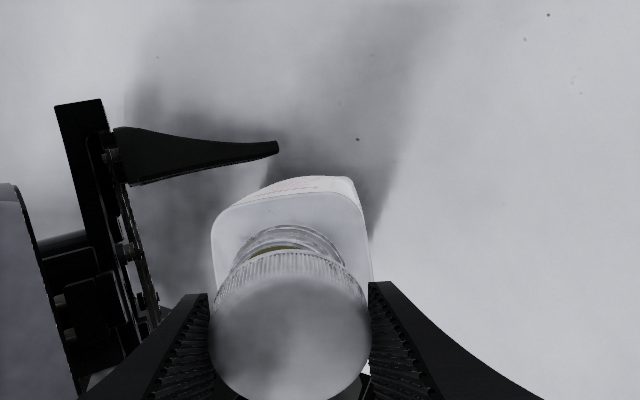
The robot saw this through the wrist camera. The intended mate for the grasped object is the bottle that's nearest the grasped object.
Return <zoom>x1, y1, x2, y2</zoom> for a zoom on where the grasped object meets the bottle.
<zoom>150, 110, 440, 400</zoom>
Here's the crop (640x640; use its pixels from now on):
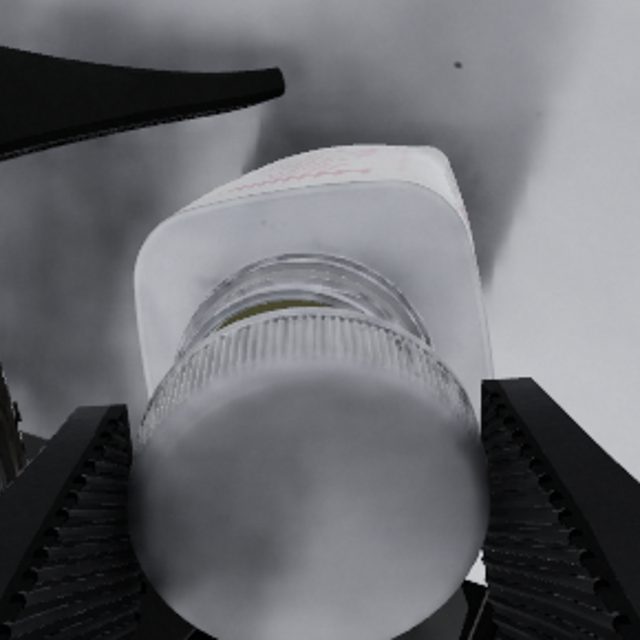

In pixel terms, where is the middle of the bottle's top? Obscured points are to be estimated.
(293, 414)

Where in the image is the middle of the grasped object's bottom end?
(310, 458)

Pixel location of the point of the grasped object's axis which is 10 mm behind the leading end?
(311, 514)

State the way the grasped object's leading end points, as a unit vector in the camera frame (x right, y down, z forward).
[-0.07, -0.36, 0.93]

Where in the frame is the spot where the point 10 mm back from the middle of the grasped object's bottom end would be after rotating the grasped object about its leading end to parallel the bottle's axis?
(299, 492)

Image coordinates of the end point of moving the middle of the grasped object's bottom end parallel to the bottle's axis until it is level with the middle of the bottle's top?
(329, 398)

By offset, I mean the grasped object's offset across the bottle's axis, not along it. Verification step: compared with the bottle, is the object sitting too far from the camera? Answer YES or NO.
NO

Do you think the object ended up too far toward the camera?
Yes

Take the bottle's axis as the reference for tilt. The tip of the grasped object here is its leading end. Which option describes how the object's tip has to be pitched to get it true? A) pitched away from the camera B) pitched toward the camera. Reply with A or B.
A

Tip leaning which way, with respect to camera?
Toward the camera.

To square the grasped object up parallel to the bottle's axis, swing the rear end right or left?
Left

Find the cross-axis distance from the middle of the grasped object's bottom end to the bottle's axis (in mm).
5.5
